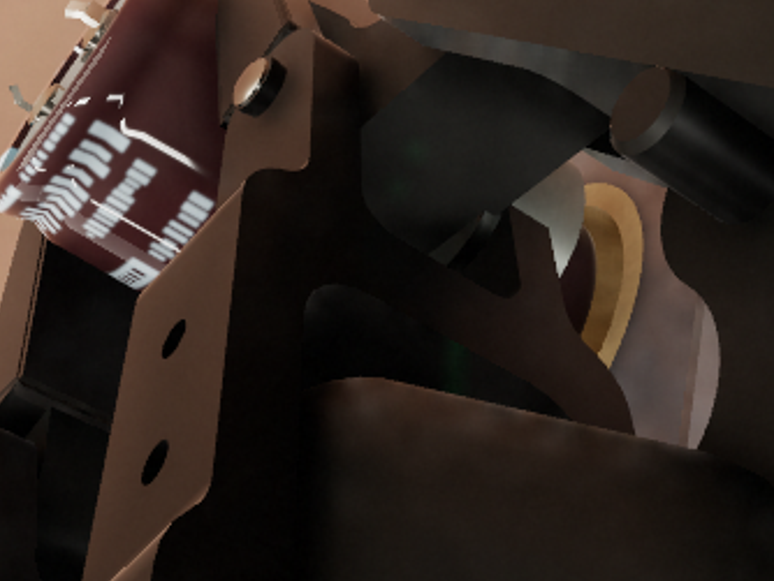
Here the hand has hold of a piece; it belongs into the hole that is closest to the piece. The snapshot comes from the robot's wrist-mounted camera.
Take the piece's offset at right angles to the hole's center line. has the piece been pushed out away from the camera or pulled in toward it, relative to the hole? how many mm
pulled in toward the camera, 3.3 mm
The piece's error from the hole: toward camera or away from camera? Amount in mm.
Toward camera, 3.3 mm.
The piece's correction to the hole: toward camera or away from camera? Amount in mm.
Away from camera, 3.3 mm.
